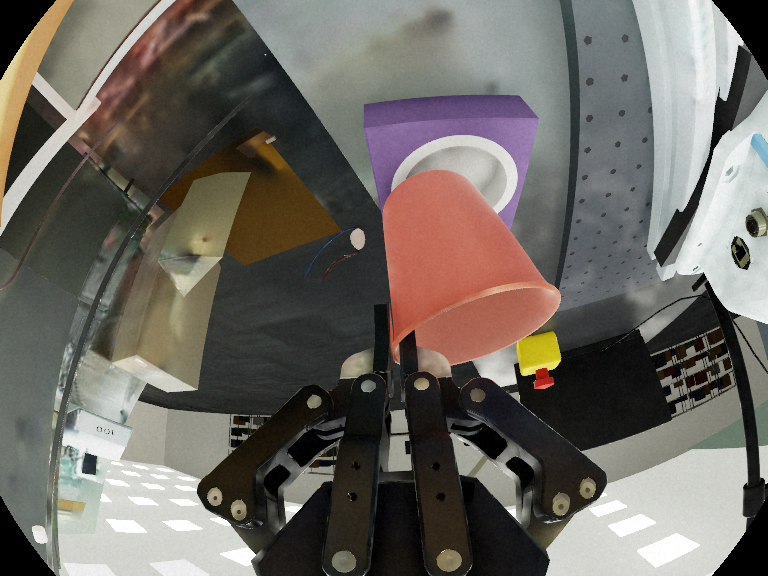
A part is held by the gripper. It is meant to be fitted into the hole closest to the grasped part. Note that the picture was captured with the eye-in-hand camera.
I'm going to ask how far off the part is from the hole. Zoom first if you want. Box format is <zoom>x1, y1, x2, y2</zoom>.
<zoom>280, 90, 560, 370</zoom>
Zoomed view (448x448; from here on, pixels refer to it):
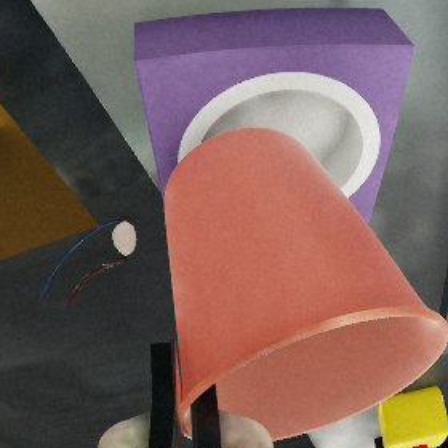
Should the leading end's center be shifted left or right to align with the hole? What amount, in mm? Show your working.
Leading end at x=239, y=186, hole at x=281, y=159
Gap along the axis ≈ 4.6 mm
Pushed straight in, it lands at x=237, y=178
Its miss has a component of 47.5 px left
Scale that way ≈ 2.69 px/mm
Offset = 47.5 / 2.69 = 17.7 mm
=> 17.7 mm right
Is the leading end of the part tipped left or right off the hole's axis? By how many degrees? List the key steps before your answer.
Leading end at x=239, y=186
50 mm back along its center line: x=284, y=296
If it were straight, that would be at x=261, y=302
The difference has a component of 23.6 px right
At about 3.23 px/mm, that's 23.6 / 3.23 = 7.3 mm
Its back end leans asin(7.3 / 50) = 8° that way, so its leading end points left
=> 8° left
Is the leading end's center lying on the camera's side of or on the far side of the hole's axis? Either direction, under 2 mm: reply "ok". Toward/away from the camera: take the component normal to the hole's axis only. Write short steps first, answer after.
Leading end at x=239, y=186, hole at x=281, y=159
Gap along the axis ≈ 4.6 mm
Pushed straight in, it lands at x=237, y=178
Its miss has a component of 8.1 px away from the camera
Scale that way ≈ 1.92 px/mm
Offset = 8.1 / 1.92 = 4.2 mm
=> far side
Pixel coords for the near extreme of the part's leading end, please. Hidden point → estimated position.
x=221, y=130
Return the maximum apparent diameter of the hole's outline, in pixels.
168
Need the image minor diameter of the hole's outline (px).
122
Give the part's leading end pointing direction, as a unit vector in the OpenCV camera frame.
[-0.19, -0.83, 0.52]
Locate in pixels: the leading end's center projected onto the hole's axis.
x=284, y=168
